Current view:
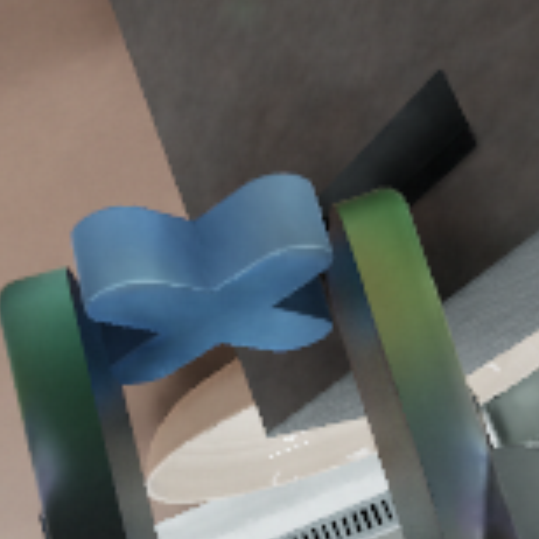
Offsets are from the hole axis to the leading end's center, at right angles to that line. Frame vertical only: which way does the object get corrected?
Toward the top

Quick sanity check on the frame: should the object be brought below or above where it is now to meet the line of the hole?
Above

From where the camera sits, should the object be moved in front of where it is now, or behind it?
in front

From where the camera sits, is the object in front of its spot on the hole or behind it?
behind

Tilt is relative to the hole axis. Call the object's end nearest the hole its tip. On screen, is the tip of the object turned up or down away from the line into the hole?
down

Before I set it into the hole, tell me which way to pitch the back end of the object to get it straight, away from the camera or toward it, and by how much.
Away from the camera by 9°

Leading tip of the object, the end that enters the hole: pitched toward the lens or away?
Away
